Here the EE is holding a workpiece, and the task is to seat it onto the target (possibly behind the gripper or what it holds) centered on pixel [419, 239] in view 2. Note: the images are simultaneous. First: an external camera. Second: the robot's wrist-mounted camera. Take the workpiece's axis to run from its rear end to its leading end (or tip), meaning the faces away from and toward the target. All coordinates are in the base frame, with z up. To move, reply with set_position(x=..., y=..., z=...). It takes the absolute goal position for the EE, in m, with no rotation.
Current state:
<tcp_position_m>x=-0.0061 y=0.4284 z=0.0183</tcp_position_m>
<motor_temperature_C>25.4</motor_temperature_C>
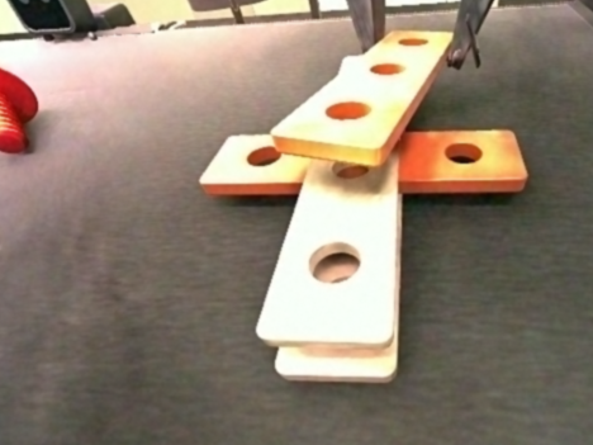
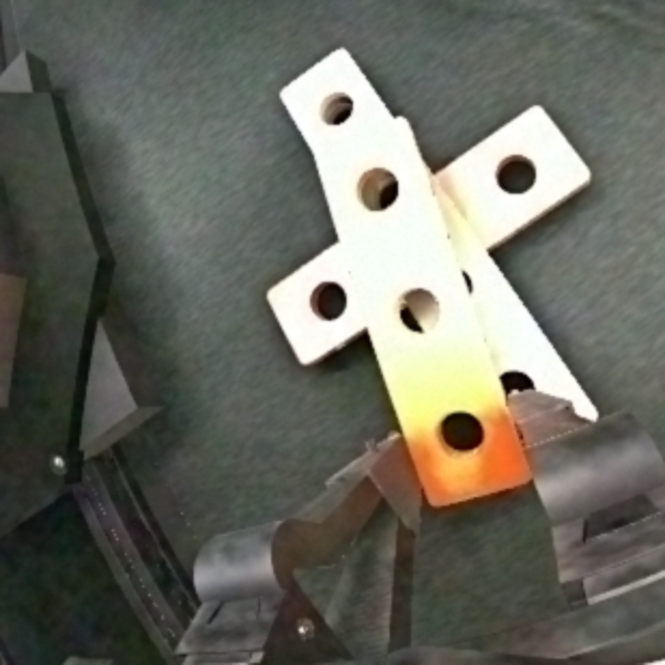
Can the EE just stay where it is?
set_position(x=-0.0061, y=0.4284, z=0.0183)
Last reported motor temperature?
25.4 C
